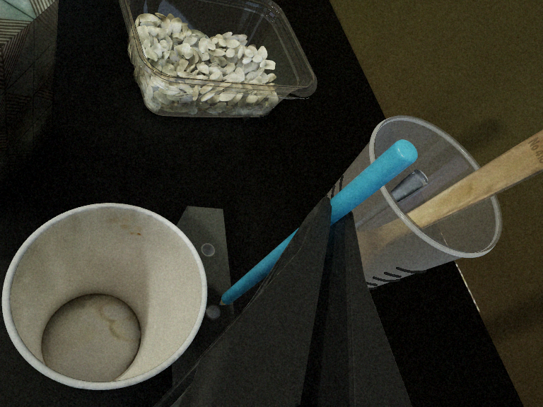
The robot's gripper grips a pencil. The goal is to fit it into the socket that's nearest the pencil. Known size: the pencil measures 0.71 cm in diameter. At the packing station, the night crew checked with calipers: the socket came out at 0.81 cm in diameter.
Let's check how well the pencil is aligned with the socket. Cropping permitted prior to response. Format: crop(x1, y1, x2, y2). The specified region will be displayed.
crop(170, 260, 270, 360)
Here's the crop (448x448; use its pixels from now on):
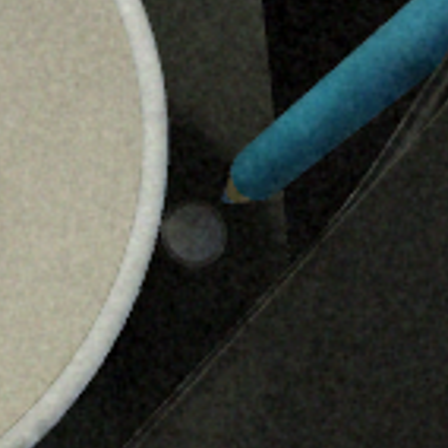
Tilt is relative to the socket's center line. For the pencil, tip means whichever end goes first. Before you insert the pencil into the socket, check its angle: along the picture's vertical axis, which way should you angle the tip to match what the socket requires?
Down
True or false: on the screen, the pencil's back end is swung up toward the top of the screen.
False
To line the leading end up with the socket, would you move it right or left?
right
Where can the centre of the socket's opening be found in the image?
(193, 232)
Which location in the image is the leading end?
(226, 199)
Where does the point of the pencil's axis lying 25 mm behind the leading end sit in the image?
(281, 153)
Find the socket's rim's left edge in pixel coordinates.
(166, 228)
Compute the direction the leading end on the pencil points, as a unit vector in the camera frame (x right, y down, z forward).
[-0.38, 0.43, 0.82]
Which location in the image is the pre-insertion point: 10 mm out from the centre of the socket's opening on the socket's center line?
(216, 212)
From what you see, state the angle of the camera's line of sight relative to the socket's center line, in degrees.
24.4
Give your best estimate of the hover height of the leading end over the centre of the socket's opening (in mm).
16.0
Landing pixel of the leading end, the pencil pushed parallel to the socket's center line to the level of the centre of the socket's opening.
(189, 232)
